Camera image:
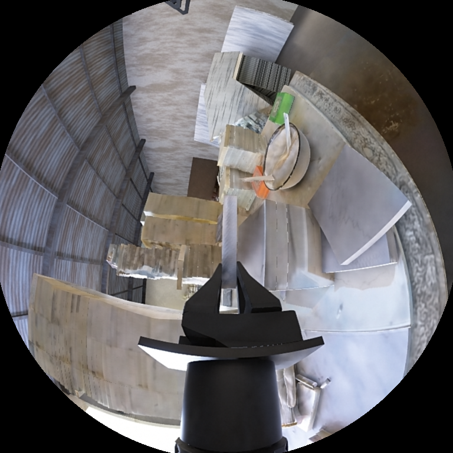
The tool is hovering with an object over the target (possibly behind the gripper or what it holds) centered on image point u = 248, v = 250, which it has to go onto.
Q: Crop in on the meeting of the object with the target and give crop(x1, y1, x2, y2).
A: crop(150, 180, 340, 370)
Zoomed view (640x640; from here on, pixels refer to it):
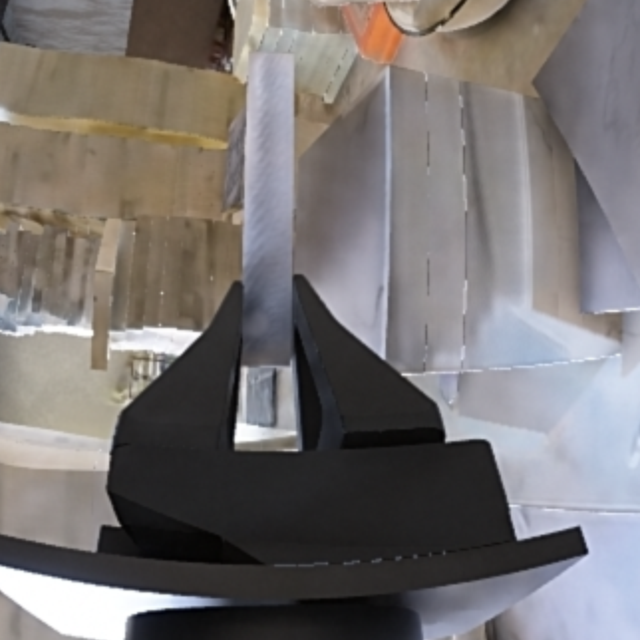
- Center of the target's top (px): (332, 236)
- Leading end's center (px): (282, 219)
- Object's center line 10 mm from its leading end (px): (256, 219)
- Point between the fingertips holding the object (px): (267, 291)
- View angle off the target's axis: 69.6 deg
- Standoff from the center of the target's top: 21 mm
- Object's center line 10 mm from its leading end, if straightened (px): (257, 217)
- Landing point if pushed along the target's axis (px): (333, 224)
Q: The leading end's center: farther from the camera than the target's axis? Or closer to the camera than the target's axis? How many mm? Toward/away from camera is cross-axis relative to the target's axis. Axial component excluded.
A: Hard to tell from this view: somewhere between 4 mm closer and 7 mm farther. I'd look again from closer, or from another side.
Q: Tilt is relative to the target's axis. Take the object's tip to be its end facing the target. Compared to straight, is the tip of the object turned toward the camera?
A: Yes
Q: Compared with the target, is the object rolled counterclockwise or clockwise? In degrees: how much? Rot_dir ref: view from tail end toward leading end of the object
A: Clockwise, 3.5 deg
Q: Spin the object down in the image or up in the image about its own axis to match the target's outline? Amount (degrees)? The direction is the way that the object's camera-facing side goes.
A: Up, 3.5 deg
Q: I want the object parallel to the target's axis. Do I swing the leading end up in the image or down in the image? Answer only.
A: Down
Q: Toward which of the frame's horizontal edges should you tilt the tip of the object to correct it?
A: Toward the bottom edge
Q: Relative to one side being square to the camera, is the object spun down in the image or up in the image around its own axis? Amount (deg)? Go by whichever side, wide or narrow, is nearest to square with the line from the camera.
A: Up, 7.4 deg
